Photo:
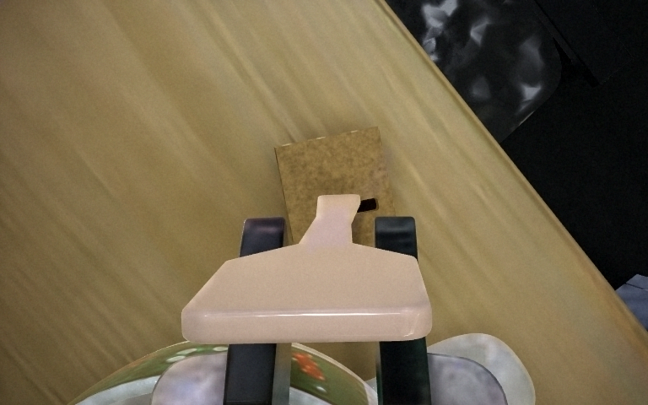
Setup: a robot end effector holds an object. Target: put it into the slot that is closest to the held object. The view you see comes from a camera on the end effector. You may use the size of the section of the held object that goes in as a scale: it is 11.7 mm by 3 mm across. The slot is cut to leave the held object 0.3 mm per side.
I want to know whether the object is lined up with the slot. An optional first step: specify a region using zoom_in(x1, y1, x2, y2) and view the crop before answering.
zoom_in(270, 120, 400, 250)
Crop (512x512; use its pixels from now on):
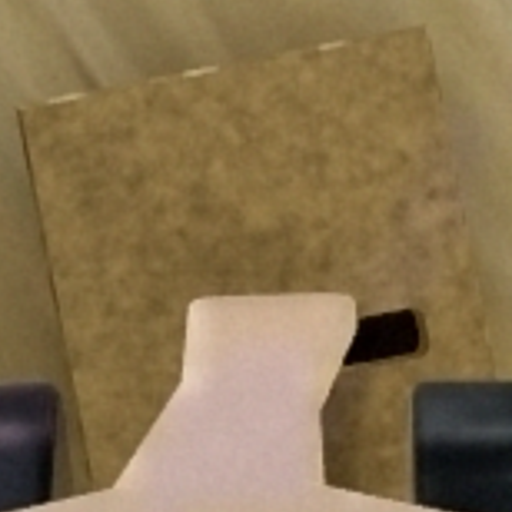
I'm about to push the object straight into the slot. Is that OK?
No. Tilt the object's back end 4° toward the top of the picture, pivoting on its leading end. Roll it 10° anticlockwise, as seen from its back end. Move the object 5 mm to the right and 2 mm toward the bottom of the picture. Then guide it straight in.
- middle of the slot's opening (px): [343, 346]
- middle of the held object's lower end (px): [273, 315]
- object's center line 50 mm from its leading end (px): [254, 382]
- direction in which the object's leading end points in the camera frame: [0.04, -0.08, 1.00]
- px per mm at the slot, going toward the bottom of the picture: 13.8
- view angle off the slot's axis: 1°
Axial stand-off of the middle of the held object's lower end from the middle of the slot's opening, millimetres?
Hard to tell from nearly end-on: about 0 to 13 mm. A look from the side would settle it.
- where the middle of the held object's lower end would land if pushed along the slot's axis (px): [273, 314]
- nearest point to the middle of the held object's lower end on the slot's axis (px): [344, 347]
